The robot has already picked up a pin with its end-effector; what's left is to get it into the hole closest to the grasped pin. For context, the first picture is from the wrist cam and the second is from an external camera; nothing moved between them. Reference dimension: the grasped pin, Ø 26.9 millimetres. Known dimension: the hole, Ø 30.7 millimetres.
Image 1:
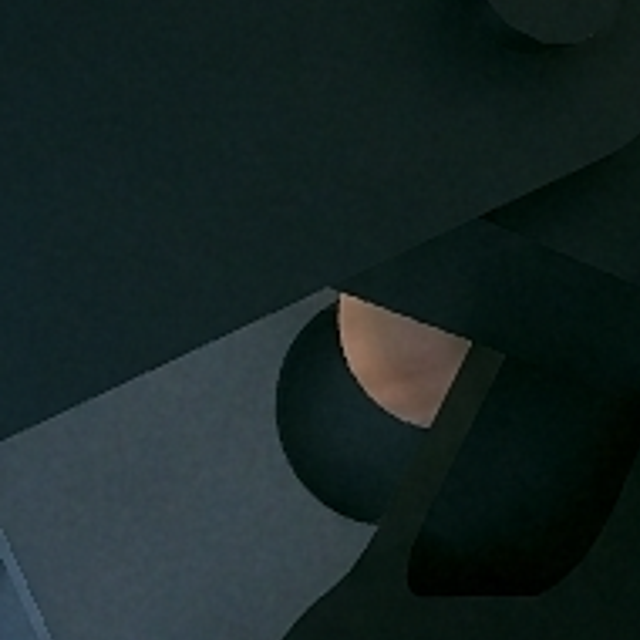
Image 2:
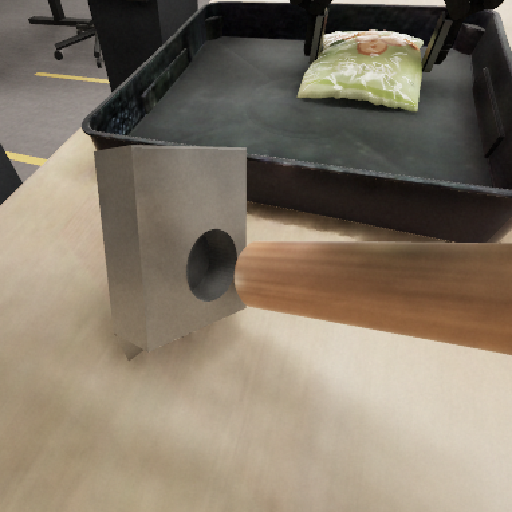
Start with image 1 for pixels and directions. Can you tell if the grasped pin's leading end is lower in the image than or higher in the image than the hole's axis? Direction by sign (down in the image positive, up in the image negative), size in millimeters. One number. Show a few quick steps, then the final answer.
Leading end at (440, 321), hole at (391, 405)
Gap along the axis ≈ 14.1 mm
Pushed straight in, it lands at (385, 338)
Its miss has a component of 65.7 px up in the image
Scale that way ≈ 7.64 px/mm
Offset = 65.7 / 7.64 = 8.6 mm
Final answer: -8.6
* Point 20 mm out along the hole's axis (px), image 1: (472, 385)
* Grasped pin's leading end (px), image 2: (253, 273)
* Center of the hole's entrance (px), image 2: (213, 265)
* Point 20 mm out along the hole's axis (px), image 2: (252, 274)
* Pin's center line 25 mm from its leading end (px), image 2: (310, 279)
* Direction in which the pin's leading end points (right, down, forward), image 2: [-0.67, -0.07, 0.74]
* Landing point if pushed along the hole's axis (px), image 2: (226, 268)
